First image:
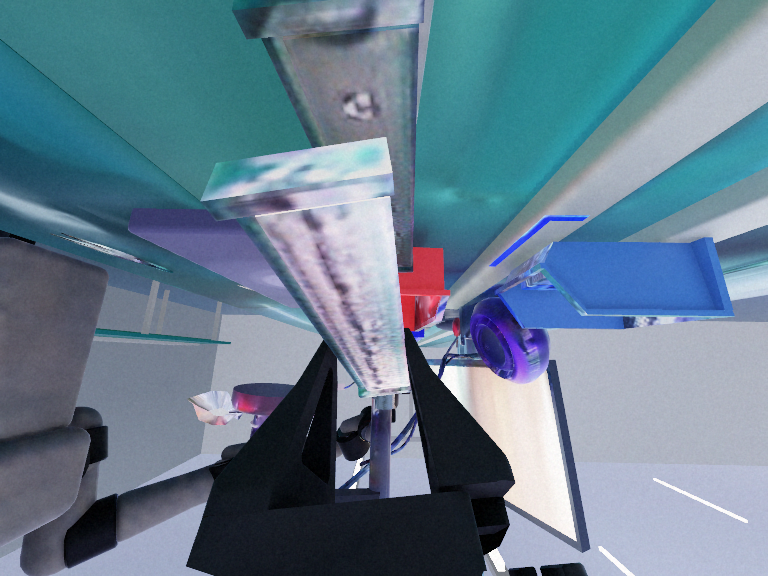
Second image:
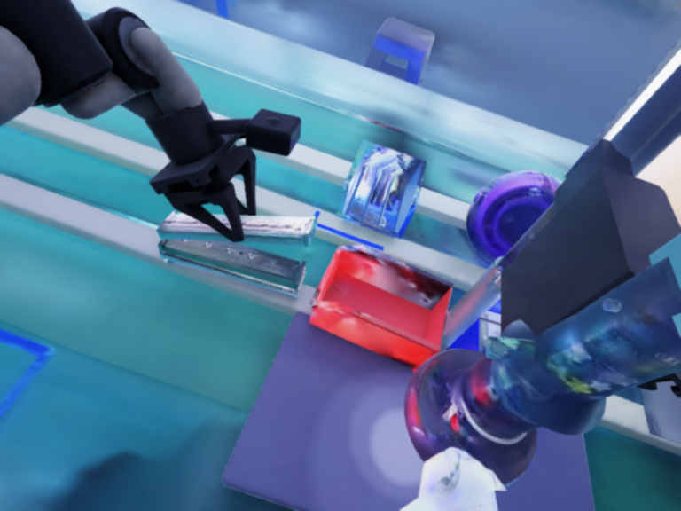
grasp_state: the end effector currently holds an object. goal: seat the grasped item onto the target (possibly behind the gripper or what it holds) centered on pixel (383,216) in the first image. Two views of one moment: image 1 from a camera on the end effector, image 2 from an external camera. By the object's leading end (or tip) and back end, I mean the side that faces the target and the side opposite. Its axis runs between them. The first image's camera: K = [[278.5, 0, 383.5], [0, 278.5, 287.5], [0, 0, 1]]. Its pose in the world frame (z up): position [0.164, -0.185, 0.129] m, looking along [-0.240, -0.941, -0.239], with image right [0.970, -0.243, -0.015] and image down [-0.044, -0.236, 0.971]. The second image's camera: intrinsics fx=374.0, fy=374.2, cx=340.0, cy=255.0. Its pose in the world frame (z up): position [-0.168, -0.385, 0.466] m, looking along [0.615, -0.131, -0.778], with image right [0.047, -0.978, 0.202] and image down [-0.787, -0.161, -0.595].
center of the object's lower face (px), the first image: (364, 325)
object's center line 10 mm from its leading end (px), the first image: (366, 343)
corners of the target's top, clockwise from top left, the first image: (280, 41), (420, 28), (412, 267), (373, 267)
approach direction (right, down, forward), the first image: [0.02, -0.97, 0.24]
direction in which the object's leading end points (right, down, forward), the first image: [-0.09, -0.83, 0.55]
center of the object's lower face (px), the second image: (238, 232)
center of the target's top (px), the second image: (235, 252)
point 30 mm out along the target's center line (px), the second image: (235, 238)
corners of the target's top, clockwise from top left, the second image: (178, 225), (300, 261), (294, 280), (166, 243)
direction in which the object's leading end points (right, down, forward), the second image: [0.10, 0.75, 0.65]
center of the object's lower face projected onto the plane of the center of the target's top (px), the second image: (238, 259)
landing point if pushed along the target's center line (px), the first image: (368, 224)
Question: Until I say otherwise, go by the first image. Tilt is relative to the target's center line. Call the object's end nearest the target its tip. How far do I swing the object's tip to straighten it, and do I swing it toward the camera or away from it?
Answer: 20°, toward the camera
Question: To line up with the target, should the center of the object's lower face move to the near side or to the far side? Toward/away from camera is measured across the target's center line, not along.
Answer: near side
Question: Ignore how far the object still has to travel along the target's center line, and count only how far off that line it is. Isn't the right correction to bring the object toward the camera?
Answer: Yes
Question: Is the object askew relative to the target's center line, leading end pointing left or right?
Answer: left
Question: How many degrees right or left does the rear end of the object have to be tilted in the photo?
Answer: 5° left.
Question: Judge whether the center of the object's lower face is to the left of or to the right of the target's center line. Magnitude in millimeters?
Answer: left, 8.0 mm
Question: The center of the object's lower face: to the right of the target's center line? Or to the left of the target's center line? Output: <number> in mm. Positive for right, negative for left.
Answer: -8.0
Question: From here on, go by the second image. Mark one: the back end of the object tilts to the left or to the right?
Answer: left
